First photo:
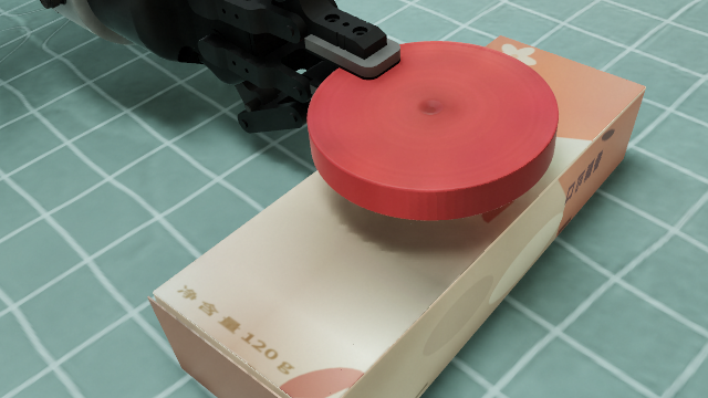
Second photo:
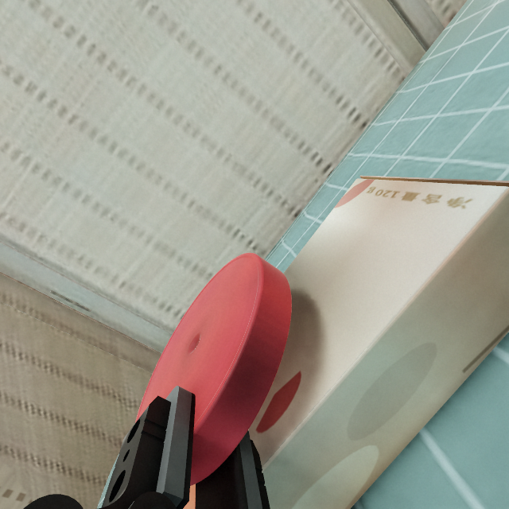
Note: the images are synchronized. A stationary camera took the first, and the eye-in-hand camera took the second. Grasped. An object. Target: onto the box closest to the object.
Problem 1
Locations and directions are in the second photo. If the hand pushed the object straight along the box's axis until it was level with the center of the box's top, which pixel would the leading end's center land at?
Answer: [253, 374]
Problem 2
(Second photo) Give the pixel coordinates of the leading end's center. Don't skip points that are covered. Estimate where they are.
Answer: [221, 357]
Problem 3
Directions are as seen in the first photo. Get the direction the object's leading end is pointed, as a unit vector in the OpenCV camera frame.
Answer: [0.07, 0.73, 0.68]
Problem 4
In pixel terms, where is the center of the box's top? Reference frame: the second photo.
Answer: [258, 364]
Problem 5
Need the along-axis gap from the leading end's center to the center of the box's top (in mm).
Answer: 18.9
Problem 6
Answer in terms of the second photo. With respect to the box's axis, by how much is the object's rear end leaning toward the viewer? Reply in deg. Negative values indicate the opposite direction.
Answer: -1
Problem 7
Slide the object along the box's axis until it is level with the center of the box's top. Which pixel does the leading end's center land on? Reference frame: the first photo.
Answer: [432, 172]
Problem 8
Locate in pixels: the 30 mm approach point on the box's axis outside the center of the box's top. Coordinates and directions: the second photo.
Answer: [207, 336]
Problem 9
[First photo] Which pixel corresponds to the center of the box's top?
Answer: [429, 180]
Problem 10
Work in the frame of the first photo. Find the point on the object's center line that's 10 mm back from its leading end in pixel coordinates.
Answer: [430, 116]
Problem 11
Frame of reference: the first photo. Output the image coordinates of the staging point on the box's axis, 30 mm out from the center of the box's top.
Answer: [426, 122]
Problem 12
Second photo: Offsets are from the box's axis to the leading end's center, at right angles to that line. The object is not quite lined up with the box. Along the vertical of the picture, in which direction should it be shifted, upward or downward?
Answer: Upward
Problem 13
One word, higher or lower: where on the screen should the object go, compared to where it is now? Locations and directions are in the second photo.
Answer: higher
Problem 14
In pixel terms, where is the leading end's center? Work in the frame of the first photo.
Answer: [431, 136]
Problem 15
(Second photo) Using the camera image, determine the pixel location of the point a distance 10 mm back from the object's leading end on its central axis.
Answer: [203, 348]
